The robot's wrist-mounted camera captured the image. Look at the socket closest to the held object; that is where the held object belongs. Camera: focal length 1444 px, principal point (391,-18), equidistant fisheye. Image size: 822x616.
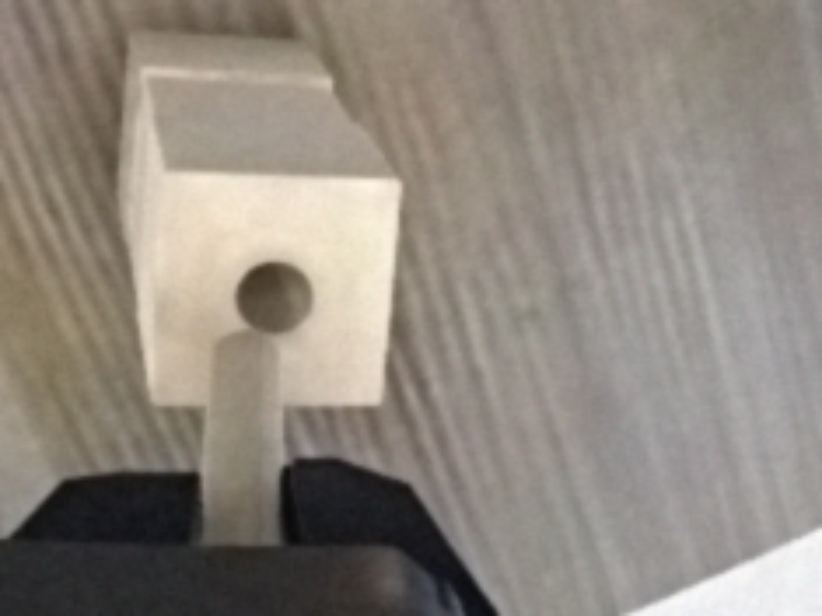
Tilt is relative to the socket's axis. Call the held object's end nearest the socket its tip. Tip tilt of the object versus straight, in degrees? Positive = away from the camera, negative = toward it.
-2°

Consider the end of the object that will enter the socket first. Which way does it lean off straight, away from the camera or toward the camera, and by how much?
Toward the camera, 2°

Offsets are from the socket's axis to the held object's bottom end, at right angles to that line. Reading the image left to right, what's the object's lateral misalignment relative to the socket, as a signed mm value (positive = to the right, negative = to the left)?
-5.7 mm

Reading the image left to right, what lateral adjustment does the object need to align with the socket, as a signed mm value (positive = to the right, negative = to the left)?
+5.7 mm

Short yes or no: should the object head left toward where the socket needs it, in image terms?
No

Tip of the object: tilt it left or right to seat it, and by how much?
Left by 9°

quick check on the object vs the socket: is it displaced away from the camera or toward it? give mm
away from the camera, 5.1 mm
